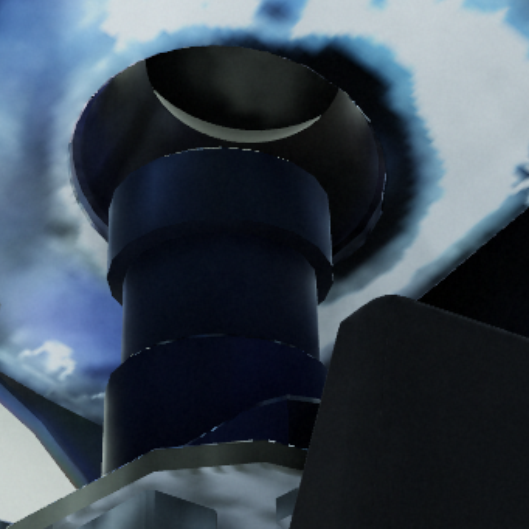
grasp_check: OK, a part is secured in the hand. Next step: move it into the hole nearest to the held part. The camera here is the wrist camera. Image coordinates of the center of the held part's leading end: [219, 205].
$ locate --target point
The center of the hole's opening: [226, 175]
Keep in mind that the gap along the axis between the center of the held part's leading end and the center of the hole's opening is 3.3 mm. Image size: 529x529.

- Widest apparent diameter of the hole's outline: 316 px
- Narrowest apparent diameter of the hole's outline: 241 px
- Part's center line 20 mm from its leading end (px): [221, 457]
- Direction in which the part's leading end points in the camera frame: [-0.01, -0.78, 0.63]
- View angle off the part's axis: 57°
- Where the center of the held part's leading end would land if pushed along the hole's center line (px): [224, 176]
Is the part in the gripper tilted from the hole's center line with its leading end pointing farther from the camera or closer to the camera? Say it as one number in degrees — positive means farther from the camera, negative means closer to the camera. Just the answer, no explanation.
-15
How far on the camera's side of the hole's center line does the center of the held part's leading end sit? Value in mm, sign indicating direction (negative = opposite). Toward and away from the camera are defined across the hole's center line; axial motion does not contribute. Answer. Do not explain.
0
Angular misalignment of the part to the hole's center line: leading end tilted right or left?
Left
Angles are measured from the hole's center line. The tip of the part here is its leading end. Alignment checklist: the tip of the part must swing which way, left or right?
right
